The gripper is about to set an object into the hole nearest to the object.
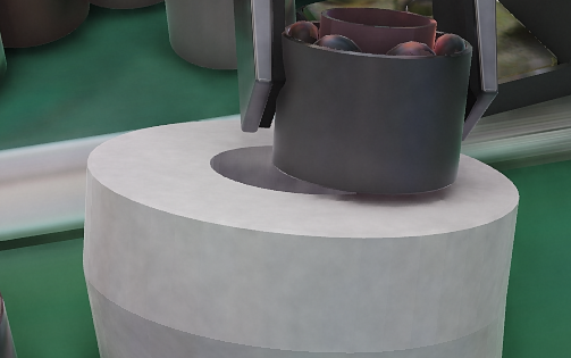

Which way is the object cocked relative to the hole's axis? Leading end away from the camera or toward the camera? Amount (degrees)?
away, 1 deg
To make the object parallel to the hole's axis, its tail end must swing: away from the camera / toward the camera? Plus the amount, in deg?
away, 1 deg
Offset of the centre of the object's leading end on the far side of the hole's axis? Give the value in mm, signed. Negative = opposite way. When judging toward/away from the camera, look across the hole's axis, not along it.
-4.0
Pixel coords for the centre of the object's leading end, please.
[363, 167]
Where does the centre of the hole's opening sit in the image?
[301, 168]
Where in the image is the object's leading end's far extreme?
[363, 144]
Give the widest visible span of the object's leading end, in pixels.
186 px
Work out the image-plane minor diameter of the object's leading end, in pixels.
49 px
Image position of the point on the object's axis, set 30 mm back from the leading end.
[375, 46]
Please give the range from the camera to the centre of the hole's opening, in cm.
33.6 cm
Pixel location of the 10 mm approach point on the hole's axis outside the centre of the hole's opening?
[305, 129]
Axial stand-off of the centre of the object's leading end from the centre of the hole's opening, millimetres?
2.7 mm
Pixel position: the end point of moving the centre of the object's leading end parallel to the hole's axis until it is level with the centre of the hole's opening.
[362, 178]
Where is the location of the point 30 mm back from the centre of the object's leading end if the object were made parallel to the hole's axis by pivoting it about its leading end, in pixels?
[375, 45]
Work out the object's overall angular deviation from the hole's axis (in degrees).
1 deg
